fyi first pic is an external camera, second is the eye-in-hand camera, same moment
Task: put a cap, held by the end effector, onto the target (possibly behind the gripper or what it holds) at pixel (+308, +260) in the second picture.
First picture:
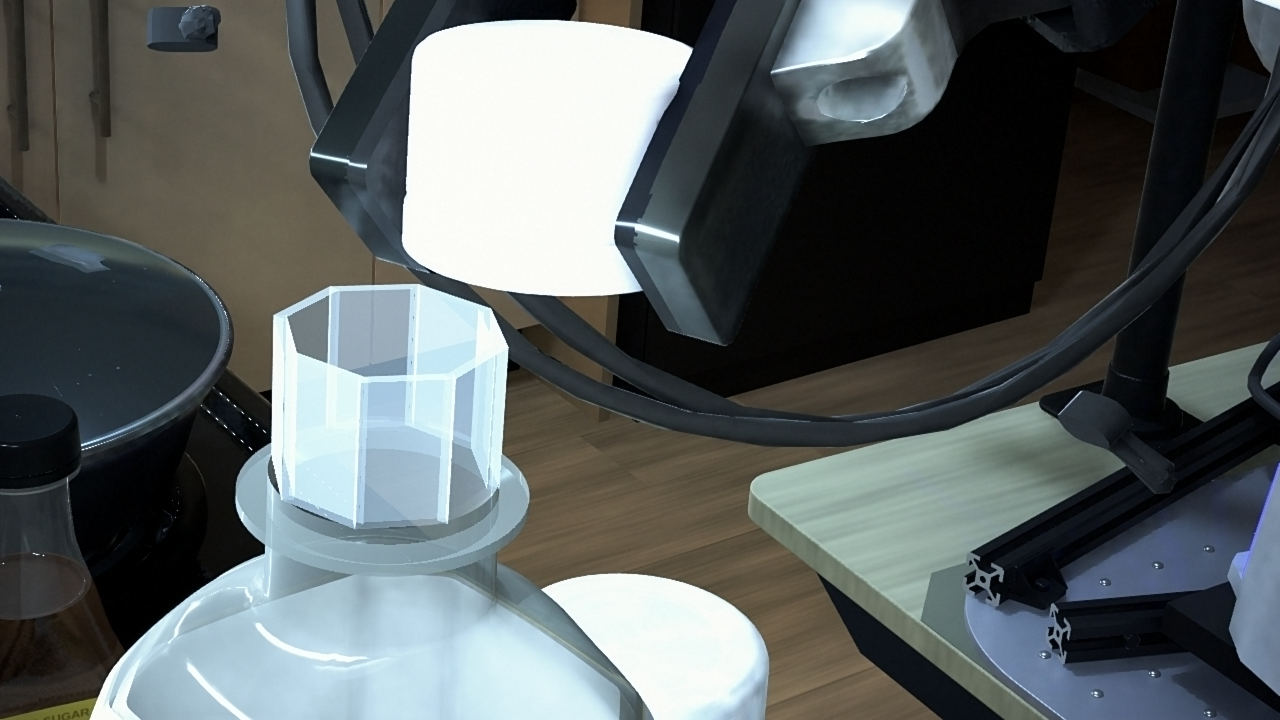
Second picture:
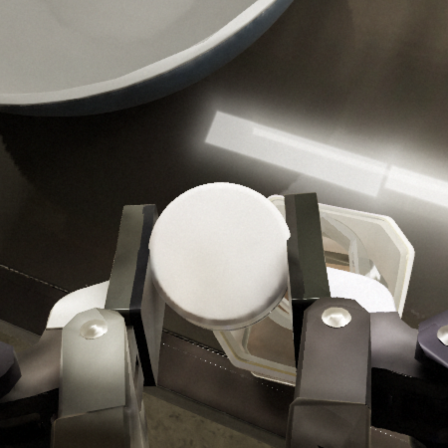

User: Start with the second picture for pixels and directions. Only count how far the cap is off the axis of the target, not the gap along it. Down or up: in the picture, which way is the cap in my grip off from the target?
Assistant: down
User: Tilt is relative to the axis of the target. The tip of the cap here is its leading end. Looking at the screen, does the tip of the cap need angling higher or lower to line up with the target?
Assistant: Lower
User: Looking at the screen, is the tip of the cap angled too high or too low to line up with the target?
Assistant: Too high
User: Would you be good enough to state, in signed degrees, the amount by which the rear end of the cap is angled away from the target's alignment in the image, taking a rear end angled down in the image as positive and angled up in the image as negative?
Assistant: +5°
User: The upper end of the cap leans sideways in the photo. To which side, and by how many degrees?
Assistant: Right, 4°
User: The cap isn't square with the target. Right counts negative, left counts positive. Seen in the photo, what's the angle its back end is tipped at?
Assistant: -4°
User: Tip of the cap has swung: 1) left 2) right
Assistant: 1
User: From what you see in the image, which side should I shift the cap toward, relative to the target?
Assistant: The right
